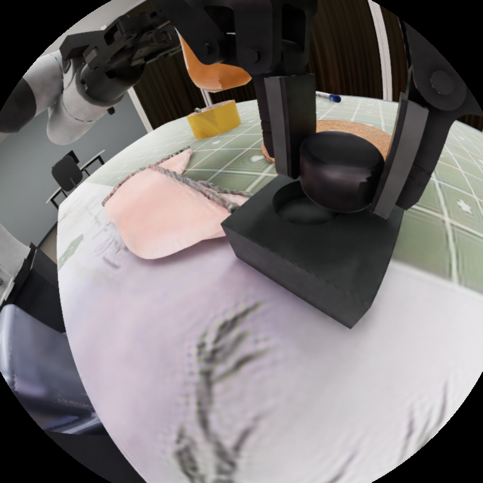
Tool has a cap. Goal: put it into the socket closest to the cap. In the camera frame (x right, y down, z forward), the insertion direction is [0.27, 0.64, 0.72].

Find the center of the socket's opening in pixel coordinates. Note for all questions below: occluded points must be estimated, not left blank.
x=308, y=199
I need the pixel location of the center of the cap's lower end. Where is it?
x=337, y=186
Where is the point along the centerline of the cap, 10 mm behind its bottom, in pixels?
x=341, y=165
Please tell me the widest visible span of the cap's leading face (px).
74 px
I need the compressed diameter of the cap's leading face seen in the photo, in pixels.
48 px
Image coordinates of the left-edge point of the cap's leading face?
x=300, y=182
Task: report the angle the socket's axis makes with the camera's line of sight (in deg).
53°
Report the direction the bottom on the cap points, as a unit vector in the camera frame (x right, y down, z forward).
[0.21, 0.54, 0.82]
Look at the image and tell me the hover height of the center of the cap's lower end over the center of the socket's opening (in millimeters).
7.3 mm
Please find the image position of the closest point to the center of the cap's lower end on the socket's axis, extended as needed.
x=307, y=184
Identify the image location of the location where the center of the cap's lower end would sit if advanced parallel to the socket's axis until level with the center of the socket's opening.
x=336, y=201
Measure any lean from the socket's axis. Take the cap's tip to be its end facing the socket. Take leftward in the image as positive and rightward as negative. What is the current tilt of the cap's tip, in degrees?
6°
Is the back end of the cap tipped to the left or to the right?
right
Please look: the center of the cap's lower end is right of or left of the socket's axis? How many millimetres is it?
right, 12.2 mm
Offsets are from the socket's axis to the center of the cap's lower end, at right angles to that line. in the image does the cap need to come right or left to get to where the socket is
left
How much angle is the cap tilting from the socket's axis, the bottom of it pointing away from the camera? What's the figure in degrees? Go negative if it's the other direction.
+7
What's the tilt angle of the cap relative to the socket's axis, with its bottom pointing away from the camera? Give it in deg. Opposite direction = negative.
+7
